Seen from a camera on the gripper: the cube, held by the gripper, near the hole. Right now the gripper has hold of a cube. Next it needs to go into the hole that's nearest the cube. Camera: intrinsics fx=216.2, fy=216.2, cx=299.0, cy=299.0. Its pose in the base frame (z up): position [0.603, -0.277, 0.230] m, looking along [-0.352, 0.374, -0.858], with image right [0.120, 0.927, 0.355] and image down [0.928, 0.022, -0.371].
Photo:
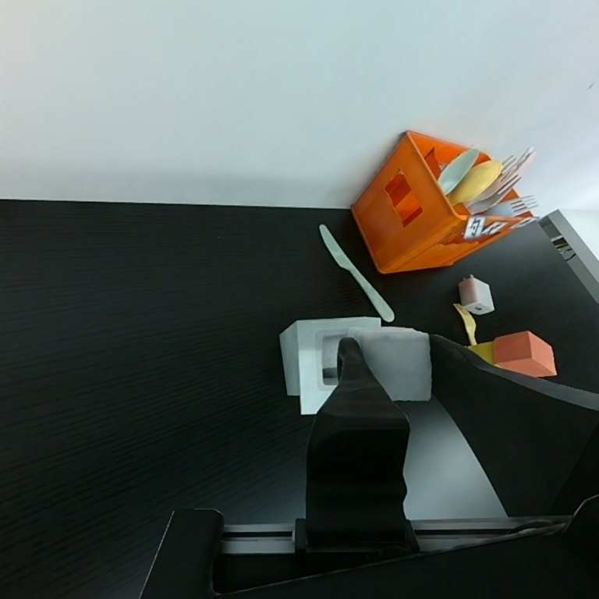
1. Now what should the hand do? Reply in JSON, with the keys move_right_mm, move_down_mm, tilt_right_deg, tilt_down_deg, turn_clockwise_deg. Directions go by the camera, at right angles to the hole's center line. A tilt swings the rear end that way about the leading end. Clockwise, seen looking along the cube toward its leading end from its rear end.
{"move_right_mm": -10.0, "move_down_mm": 8.9, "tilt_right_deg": 1, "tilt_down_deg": 0, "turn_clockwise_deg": -3}
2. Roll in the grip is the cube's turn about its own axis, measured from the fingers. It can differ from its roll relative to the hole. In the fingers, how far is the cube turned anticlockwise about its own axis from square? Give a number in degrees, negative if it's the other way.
-1
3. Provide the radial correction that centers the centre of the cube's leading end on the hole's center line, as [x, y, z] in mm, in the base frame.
[7.2, -9.3, -6.4]
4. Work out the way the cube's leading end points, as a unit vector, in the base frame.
[-0.29, 0.38, -0.88]
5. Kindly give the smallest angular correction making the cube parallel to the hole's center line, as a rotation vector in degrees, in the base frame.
[-1, 0, 0]
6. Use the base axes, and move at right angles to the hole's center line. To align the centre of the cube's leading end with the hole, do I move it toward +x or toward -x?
+x
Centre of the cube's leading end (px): (375, 354)
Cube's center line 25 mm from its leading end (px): (393, 364)
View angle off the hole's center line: 17°
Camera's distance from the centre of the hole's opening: 16.5 cm
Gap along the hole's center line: 29 mm
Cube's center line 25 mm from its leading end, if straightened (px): (393, 365)
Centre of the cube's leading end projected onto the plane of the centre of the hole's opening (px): (360, 346)
